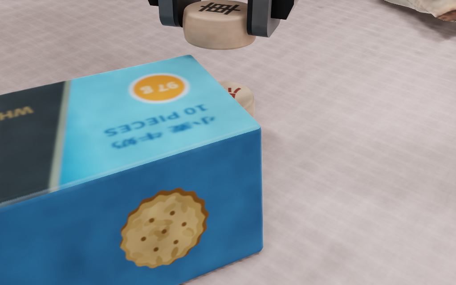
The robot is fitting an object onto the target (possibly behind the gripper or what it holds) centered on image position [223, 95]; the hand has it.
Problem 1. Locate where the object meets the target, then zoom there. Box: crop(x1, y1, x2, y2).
crop(70, 0, 320, 250)
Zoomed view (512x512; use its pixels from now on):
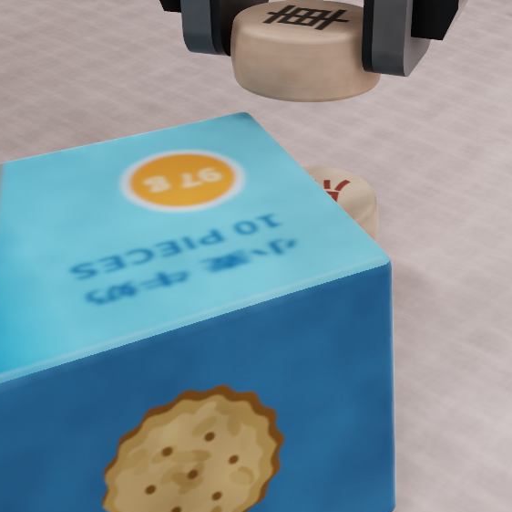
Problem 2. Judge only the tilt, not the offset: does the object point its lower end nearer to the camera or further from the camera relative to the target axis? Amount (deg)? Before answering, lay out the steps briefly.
If it were straight, the object would be seen about 65° from end-on
It's seen about 72° from end-on
Its top leans 72 - 65 = 7° further from the camera, so its lower end points nearer to the camera
Answer: Nearer, 7 deg
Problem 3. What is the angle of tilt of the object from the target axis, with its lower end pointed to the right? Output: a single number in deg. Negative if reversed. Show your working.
Lower end at (307, 79)
10 mm back along its center line: (307, 20)
If it were straight, that would be at (307, 22)
The difference has a component of 0.4 px to the right
At about 6.17 px/mm, that's 0.4 / 6.17 = 0.1 mm
Its top leans asin(0.1 / 10) = 1° that way, so its lower end points to the left
Answer: -1
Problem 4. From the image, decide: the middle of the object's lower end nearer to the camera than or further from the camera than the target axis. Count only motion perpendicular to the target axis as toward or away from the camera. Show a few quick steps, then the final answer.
Lower end at (307, 79), target at (314, 195)
Gap along the axis ≈ 30.1 mm
Pushed straight on, it lands at (307, 231)
Its miss has a component of 36.1 px nearer to the camera
Scale that way ≈ 2.82 px/mm
Offset = 36.1 / 2.82 = 12.8 mm
Answer: Nearer
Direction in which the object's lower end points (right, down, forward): [-0.01, 0.87, 0.50]
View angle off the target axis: 59 deg
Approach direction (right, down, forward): [-0.01, 0.80, 0.59]
